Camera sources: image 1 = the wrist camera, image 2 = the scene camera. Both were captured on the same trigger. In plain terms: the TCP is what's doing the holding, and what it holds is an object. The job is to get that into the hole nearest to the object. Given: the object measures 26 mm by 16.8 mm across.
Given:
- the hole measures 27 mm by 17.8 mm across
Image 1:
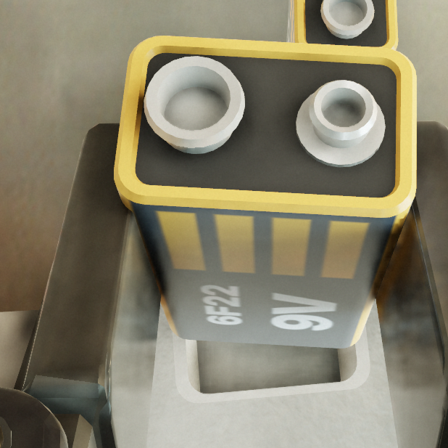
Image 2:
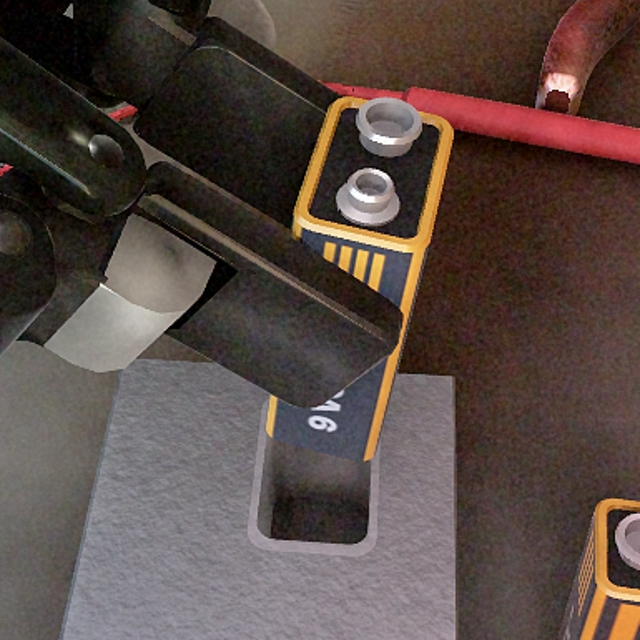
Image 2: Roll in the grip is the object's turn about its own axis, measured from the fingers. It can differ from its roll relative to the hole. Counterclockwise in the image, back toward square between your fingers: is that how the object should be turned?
Yes

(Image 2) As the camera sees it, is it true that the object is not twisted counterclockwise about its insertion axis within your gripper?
Yes

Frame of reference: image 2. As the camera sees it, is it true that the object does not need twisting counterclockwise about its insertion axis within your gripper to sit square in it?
No

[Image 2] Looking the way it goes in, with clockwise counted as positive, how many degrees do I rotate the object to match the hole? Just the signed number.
-9

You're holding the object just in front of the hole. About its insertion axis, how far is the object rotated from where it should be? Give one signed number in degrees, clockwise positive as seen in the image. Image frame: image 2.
+9°

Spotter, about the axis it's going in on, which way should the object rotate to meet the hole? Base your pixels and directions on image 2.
Counterclockwise

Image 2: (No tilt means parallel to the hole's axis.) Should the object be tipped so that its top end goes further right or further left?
left

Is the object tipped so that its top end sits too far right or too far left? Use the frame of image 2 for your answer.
right

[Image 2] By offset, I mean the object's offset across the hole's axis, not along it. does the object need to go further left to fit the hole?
yes

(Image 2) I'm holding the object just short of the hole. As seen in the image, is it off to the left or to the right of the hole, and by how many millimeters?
To the right, 2.8 mm
